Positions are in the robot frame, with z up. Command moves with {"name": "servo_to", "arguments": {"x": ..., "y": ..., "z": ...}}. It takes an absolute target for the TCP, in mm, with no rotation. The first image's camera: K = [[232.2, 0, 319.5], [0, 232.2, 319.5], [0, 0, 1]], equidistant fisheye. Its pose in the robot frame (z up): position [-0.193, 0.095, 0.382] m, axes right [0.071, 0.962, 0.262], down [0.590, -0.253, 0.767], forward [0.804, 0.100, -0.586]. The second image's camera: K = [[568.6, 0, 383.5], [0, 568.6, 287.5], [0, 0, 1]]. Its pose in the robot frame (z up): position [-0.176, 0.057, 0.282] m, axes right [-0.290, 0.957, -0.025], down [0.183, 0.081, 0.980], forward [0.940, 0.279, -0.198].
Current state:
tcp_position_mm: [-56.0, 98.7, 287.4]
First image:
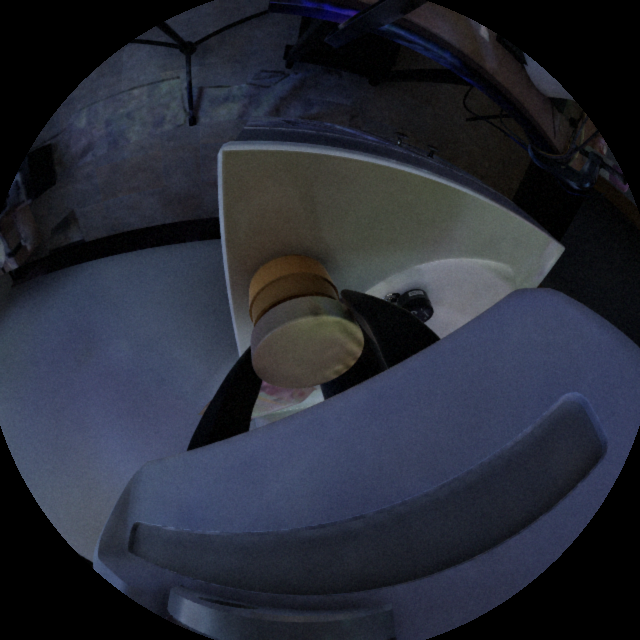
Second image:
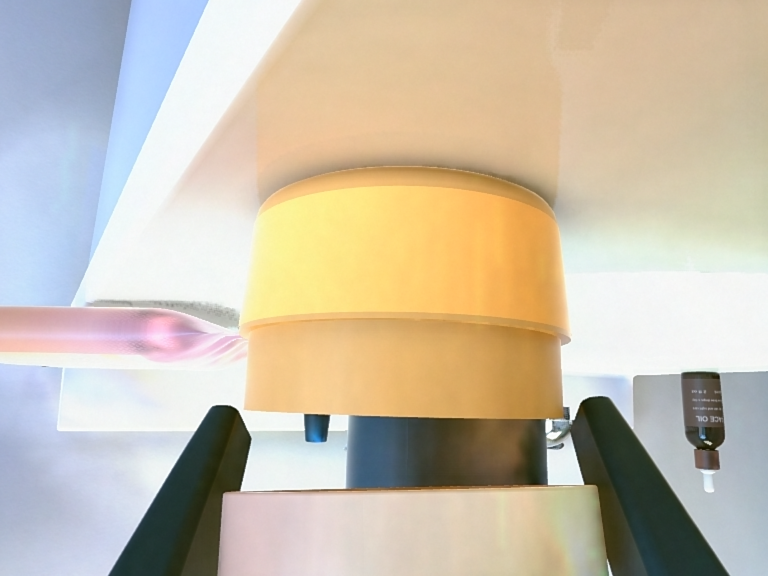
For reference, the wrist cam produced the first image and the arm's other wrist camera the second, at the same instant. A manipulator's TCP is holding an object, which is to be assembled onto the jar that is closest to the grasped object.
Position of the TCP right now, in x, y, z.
[-56.0, 98.7, 287.4]
